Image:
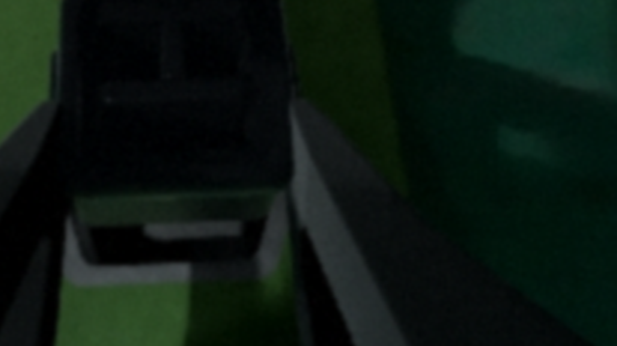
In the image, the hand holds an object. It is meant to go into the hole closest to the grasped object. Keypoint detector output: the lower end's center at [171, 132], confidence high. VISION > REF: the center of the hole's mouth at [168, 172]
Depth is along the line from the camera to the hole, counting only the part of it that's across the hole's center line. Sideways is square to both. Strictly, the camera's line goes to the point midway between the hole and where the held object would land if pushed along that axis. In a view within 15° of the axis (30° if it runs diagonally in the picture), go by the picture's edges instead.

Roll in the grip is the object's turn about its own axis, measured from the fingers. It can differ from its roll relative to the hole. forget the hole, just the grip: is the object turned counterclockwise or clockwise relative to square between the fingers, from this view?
counterclockwise
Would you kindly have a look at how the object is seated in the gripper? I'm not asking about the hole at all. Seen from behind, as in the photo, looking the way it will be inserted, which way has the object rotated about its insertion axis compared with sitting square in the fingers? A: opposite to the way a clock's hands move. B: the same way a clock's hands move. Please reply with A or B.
A
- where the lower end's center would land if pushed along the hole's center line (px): [189, 173]
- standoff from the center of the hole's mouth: 22.0 mm
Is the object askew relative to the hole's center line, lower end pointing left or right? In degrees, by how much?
9 degrees left
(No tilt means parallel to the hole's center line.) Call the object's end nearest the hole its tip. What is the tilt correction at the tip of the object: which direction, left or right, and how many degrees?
Right, 9°
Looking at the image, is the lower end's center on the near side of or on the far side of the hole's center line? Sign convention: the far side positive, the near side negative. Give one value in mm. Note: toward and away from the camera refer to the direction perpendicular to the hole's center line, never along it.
-2.0
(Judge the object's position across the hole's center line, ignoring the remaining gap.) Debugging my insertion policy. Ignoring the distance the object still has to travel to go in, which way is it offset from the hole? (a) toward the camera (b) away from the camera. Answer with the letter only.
a
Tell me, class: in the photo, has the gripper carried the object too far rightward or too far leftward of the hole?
It has carried it too far rightward.
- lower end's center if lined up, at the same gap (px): [147, 131]
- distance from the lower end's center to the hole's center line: 3.7 mm
